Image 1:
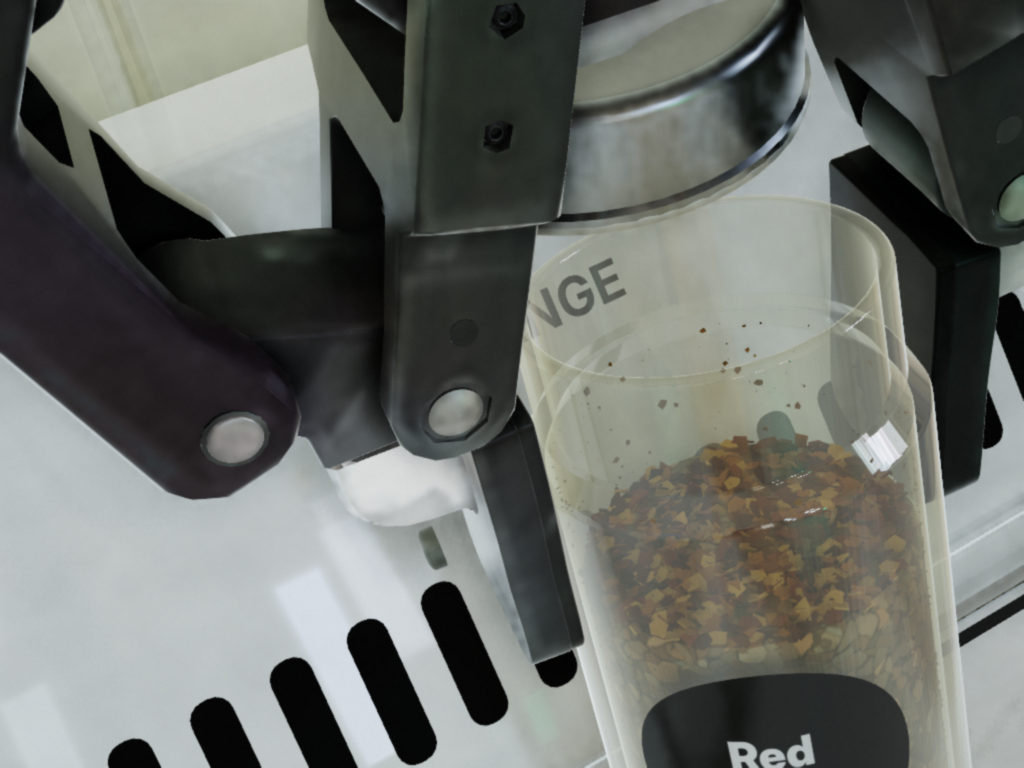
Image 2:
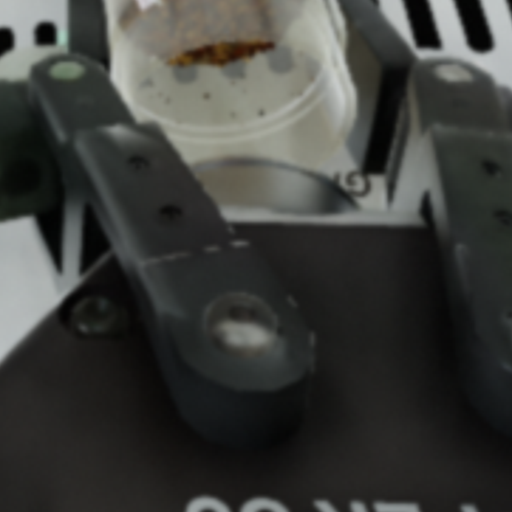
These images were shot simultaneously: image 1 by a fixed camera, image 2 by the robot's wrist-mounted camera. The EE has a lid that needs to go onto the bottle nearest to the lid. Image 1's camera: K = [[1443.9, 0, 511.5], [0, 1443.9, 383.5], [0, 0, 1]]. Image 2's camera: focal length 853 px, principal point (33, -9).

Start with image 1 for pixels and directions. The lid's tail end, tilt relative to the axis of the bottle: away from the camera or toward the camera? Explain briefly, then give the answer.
If it were straight, the lid would be seen about 70° from end-on
It's seen about 56° from end-on
Its tail end leans 70 - 56 = 14° toward the camera, so its leading end points away from the camera
Answer: toward
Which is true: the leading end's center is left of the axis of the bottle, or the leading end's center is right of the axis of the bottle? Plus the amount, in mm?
6.7 mm left
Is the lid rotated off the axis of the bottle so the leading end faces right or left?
left
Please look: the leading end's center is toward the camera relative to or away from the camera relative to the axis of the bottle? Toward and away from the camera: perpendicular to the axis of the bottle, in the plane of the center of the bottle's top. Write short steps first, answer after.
Image 1: leading end at (594, 101), bottle at (696, 280)
Image 2: leading end at (233, 268), bottle at (233, 121)
Let g be the gap along the axis, d the offset away from image 1's camera, and s the offset to the right in image 1
s ≈ -6.7 mm
In image 1 it looks 21.0 mm out along the axis: 0.89 g + 0.46 d + 0.01 s = 21.0
In image 2 it looks -4.5 mm across the axis (right is positive): -0.53 d - 0.85 s = -4.5
Solving: g = 13.7 mm, d = 19.2 mm
Answer: away
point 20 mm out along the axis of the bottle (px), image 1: (661, 94)
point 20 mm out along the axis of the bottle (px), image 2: (253, 223)
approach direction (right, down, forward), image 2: [0.04, -0.62, 0.78]
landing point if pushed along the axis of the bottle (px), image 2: (222, 200)
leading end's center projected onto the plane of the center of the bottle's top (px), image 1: (619, 216)
